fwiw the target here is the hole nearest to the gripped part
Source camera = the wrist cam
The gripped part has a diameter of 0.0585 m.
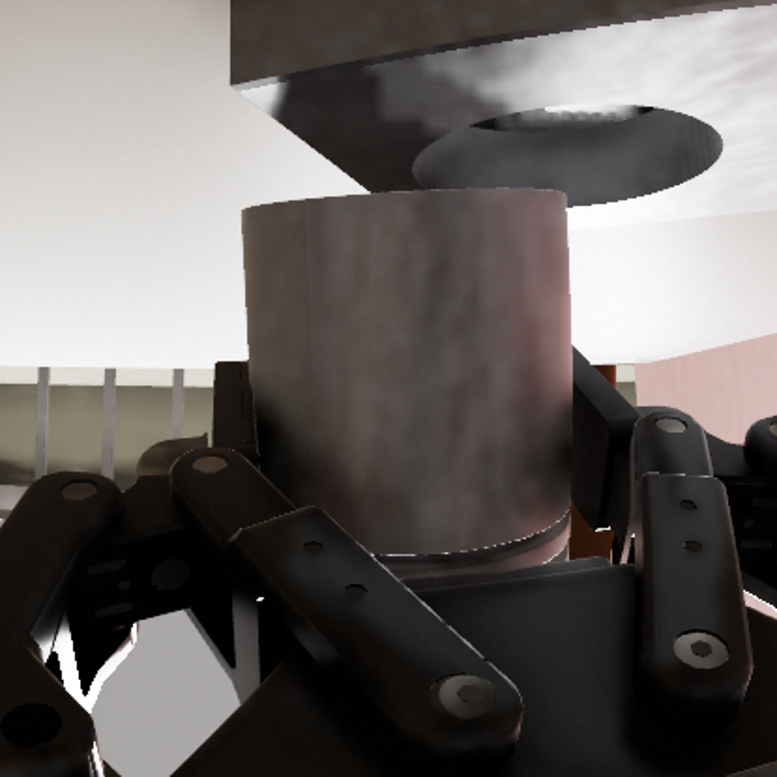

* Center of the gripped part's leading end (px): (403, 202)
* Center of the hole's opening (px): (568, 165)
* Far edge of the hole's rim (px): (559, 208)
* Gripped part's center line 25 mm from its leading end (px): (409, 341)
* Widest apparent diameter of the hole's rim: 312 px
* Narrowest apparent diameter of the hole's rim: 102 px
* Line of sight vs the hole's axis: 72°
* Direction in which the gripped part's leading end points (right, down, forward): [-0.05, -1.00, -0.03]
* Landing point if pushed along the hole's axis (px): (401, 161)

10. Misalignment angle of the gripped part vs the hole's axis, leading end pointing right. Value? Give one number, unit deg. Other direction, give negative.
0

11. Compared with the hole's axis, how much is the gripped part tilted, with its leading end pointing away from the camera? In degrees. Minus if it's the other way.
-13

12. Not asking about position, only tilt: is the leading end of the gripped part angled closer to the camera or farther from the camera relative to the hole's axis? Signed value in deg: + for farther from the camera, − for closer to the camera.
-13
